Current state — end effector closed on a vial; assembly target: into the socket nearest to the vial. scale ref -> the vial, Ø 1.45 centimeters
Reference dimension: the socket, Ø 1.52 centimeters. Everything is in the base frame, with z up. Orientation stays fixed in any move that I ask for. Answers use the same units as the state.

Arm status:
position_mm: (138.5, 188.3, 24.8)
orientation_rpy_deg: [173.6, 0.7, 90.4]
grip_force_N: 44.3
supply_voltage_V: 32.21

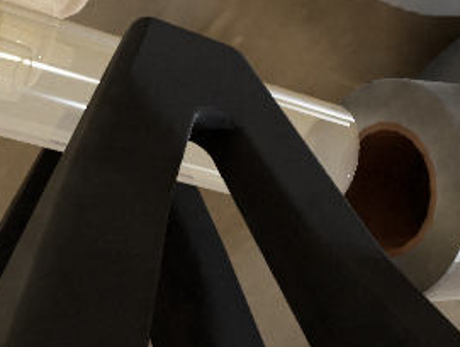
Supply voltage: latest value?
32.21 V
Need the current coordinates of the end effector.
(138.5, 188.3, 24.8)
